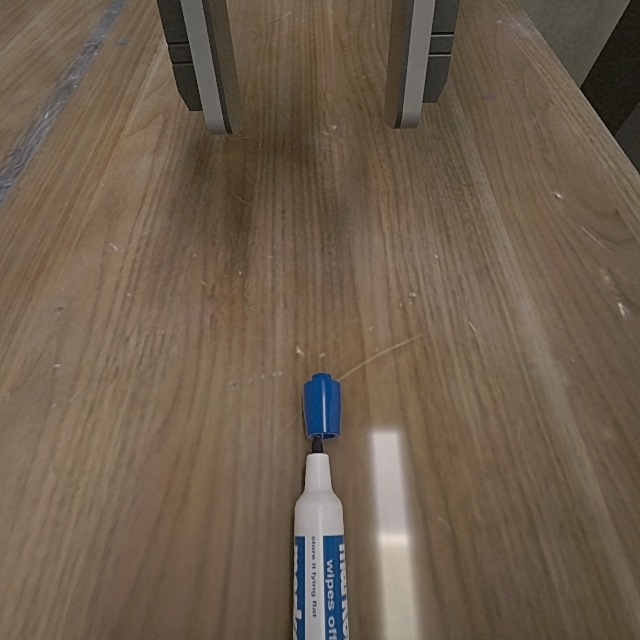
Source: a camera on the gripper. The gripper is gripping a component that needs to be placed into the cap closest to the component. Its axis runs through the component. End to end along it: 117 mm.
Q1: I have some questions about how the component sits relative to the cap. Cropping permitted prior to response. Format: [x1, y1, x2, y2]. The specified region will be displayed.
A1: [250, 400, 380, 530]
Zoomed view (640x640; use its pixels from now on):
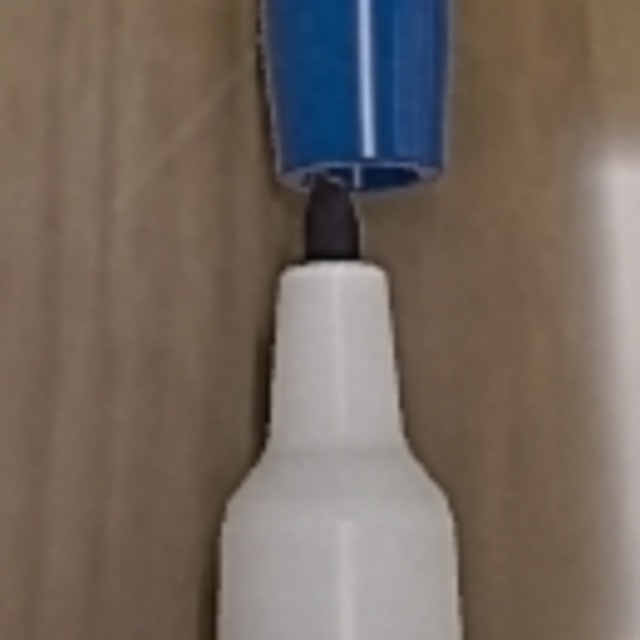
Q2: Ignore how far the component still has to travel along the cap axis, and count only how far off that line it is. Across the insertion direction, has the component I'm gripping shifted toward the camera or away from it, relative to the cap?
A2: It has shifted toward the camera.
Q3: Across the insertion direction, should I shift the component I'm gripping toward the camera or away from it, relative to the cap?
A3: I should shift it away from the camera.
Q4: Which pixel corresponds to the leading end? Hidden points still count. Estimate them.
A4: [324, 165]
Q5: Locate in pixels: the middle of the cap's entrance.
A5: [361, 178]
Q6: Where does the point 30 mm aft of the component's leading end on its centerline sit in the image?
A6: [331, 567]
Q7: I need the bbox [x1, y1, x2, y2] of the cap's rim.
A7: [303, 165, 420, 190]
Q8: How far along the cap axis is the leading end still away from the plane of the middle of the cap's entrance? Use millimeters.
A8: 1 mm
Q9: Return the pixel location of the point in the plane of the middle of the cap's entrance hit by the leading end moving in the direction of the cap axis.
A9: [324, 156]
